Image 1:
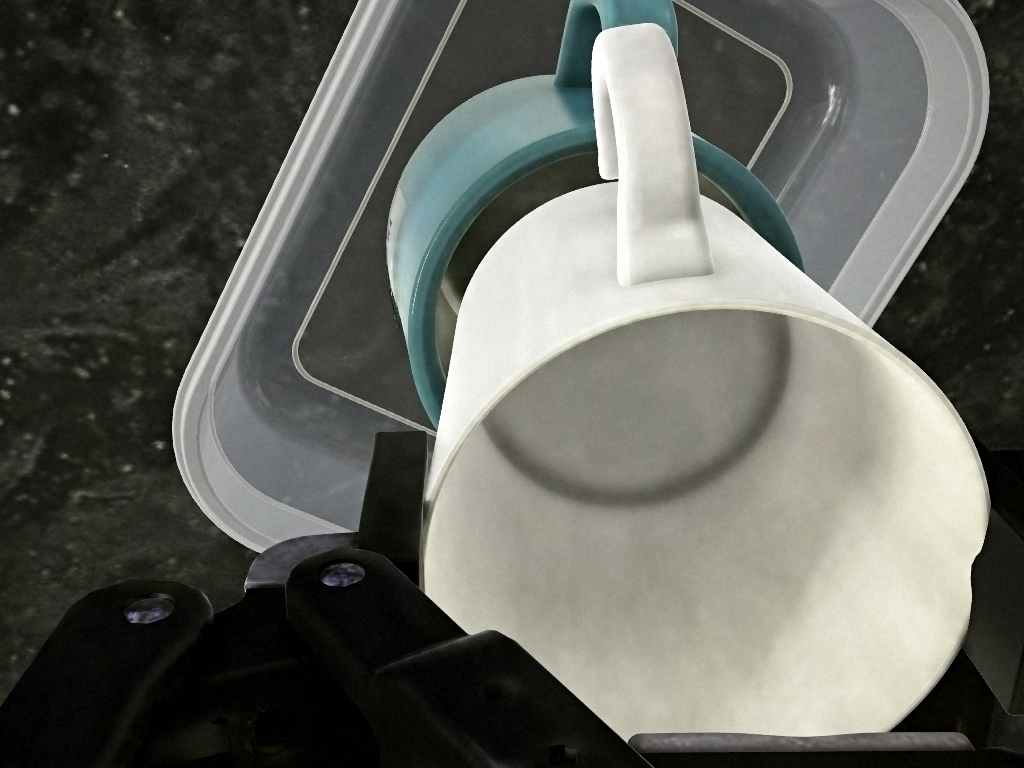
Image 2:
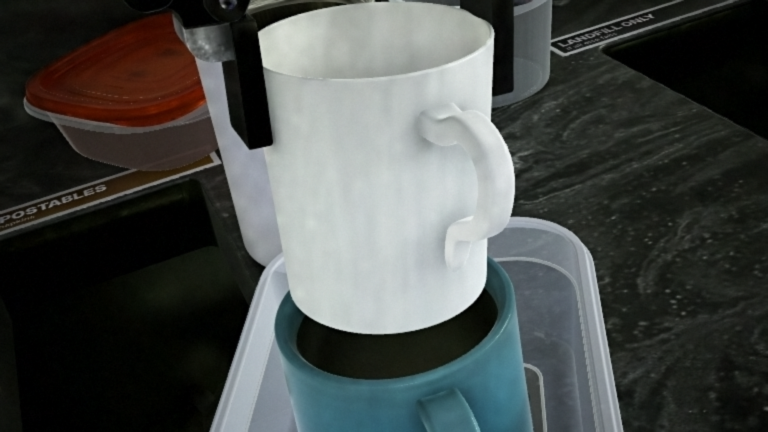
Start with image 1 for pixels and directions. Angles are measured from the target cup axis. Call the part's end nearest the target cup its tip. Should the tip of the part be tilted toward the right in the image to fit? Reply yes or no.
no
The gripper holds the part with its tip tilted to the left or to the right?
The tip is tilted to the right.
